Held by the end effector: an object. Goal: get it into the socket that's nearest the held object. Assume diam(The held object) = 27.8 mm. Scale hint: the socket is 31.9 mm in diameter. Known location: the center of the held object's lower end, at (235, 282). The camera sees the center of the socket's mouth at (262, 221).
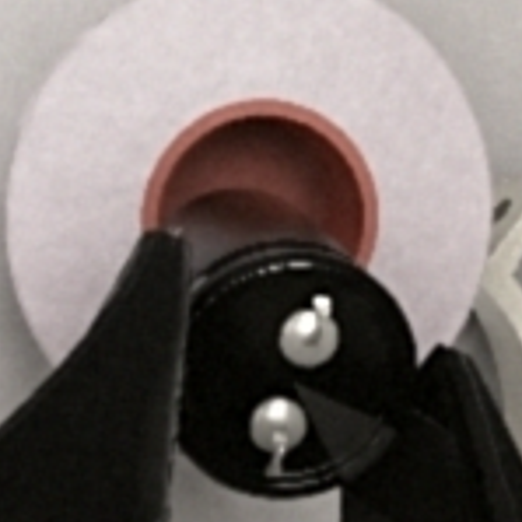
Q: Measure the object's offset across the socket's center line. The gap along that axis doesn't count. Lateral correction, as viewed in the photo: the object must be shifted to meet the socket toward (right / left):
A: Right

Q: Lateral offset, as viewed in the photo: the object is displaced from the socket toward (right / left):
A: Left

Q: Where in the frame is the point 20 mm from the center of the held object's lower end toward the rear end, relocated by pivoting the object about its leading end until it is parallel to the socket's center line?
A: (267, 311)

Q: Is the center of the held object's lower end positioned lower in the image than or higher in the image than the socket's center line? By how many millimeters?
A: 7.8 mm lower

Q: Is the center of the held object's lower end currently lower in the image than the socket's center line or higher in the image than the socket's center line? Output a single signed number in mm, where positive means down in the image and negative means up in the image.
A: 7.8

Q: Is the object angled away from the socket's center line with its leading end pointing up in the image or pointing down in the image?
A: up

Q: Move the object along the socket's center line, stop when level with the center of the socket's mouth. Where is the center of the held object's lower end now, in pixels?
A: (226, 274)

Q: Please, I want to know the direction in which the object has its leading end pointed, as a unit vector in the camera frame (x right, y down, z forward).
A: [-0.12, -0.17, 0.98]
